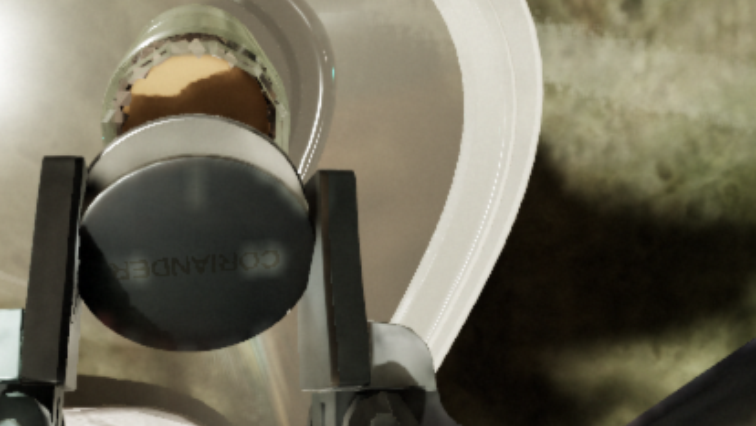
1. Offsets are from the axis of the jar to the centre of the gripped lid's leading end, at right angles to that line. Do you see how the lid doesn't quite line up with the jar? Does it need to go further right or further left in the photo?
It needs to go further right.

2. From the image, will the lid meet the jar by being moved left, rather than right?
No

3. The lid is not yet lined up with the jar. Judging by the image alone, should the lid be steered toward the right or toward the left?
Toward the right

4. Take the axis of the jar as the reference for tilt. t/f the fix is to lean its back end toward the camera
true

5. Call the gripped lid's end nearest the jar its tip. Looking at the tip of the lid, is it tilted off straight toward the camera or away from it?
Toward

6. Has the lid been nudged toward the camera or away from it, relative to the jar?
Away from it

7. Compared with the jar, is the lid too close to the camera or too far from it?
Too far

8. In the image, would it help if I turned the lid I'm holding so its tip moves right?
Yes

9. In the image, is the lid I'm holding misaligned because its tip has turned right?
No
